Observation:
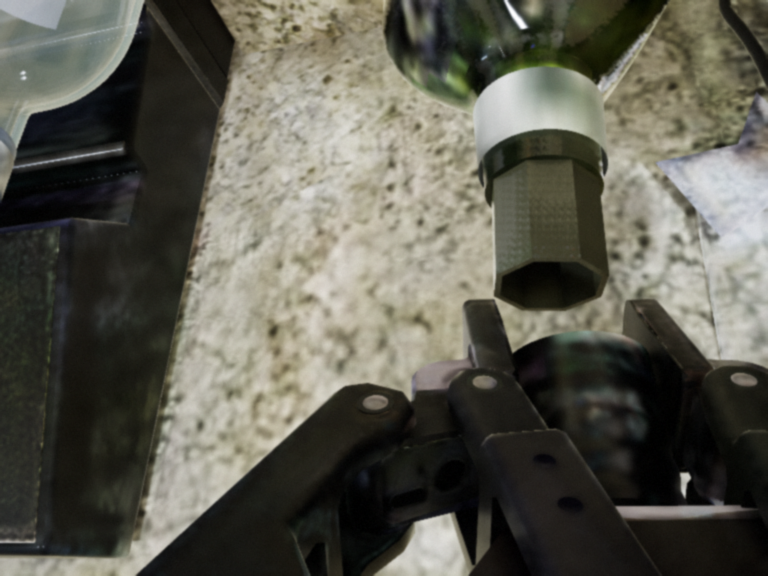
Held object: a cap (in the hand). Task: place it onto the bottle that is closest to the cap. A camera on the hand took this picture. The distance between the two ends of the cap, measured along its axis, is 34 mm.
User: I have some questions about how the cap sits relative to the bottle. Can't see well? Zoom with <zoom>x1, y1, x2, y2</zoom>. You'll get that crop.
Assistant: <zoom>430, 256, 750, 576</zoom>
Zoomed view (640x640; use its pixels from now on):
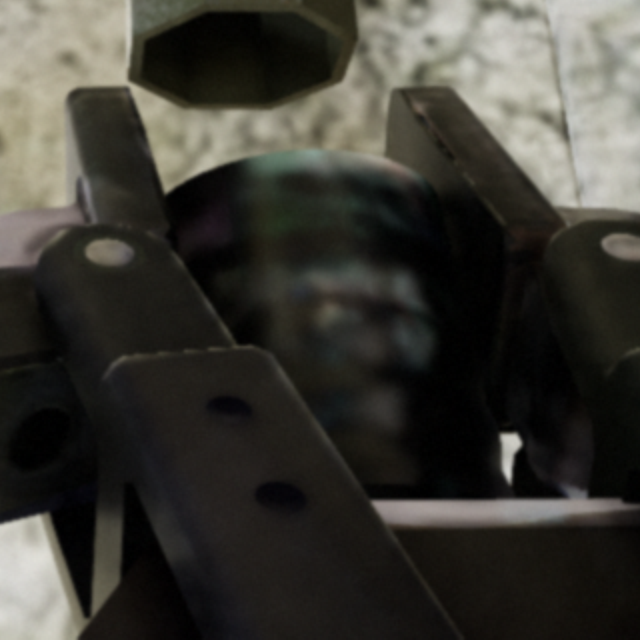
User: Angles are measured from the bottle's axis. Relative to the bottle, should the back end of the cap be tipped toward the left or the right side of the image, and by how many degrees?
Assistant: Toward the left side, 5 degrees
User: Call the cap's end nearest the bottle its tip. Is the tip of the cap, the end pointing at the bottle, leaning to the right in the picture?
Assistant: No
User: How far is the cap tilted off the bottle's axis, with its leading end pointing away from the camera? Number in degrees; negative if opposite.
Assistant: 8
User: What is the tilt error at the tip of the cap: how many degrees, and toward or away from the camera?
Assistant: 8° away from the camera
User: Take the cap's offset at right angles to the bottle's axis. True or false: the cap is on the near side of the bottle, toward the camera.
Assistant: False
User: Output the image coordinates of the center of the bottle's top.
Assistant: (239, 60)
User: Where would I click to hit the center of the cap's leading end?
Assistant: (287, 232)
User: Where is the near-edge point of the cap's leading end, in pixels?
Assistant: (281, 150)
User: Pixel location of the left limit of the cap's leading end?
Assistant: (137, 249)
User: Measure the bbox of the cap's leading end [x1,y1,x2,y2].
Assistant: [137, 149, 441, 303]
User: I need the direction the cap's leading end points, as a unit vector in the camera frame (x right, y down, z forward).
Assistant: [0.00, -0.79, 0.61]
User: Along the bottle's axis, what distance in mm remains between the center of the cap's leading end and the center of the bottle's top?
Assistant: 19.9 mm
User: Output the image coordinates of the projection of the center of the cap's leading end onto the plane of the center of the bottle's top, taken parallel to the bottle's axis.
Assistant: (274, 64)
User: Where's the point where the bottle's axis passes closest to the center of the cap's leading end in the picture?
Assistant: (250, 228)
